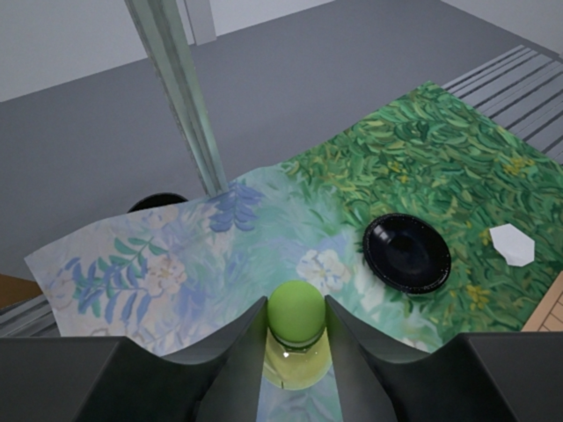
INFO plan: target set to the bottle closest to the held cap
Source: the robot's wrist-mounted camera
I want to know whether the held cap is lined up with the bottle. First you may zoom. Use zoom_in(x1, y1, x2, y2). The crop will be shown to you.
zoom_in(250, 240, 390, 380)
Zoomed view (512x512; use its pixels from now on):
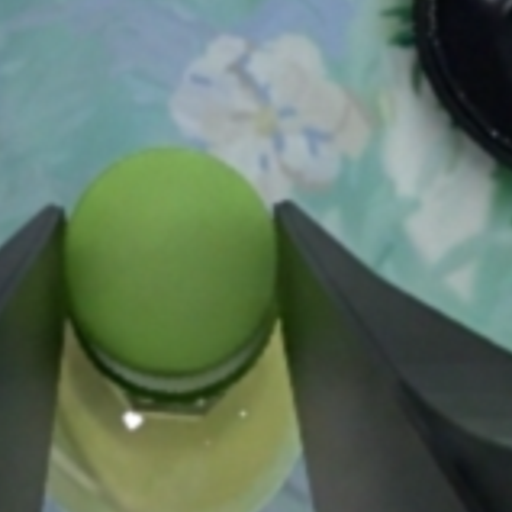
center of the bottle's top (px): (173, 322)
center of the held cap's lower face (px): (172, 280)
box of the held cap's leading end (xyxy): [64, 170, 282, 405]
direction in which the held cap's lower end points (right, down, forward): [0.07, 0.53, 0.85]
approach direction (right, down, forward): [-0.01, 0.51, 0.86]
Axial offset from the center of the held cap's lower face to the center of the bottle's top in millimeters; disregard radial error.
Hard to tell when looking along the axis: roughly 0 to 17 mm. A look from the side would settle it.
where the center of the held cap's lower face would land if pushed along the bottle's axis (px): (169, 288)
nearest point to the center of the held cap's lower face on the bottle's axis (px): (176, 316)
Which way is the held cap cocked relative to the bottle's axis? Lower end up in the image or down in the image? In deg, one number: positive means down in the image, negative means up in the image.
1
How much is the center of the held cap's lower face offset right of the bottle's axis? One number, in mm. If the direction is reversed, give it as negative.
-1
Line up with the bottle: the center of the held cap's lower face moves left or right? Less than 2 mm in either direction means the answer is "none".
none
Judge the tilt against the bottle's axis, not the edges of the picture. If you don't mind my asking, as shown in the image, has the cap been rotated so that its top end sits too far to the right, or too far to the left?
Its top end sits 4° too far to the left.
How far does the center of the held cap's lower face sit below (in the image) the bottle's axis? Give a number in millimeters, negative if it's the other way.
-5
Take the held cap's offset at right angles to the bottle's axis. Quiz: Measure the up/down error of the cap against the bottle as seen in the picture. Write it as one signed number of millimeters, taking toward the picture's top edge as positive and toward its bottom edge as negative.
+5 mm
